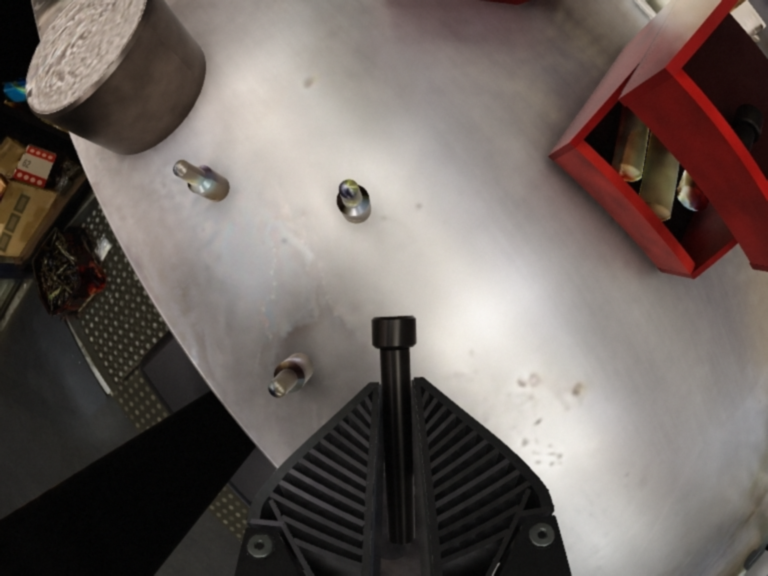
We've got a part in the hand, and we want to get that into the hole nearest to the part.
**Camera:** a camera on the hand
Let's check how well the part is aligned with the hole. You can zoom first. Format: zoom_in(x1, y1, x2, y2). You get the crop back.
zoom_in(310, 410, 460, 560)
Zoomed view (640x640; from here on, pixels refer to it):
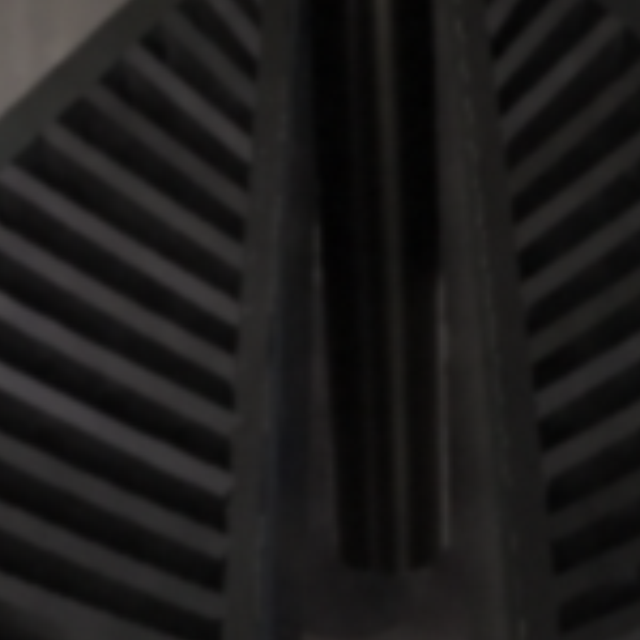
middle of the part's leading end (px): [390, 548]
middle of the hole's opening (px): [343, 566]
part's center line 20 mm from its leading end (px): [382, 315]
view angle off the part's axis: 55°
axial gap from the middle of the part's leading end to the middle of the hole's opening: 0.0035 m
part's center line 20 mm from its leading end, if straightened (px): [404, 398]
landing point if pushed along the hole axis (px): [388, 570]

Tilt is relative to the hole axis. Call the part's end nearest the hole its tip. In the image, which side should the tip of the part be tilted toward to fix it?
Left

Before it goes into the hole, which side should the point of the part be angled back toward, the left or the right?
It should be angled back toward the left.

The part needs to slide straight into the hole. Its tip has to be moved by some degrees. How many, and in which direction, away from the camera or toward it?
25 degrees, away from the camera.

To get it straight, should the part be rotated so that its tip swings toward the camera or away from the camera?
Away from the camera

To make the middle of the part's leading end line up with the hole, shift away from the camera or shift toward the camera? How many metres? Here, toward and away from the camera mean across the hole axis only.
0.0001 m away
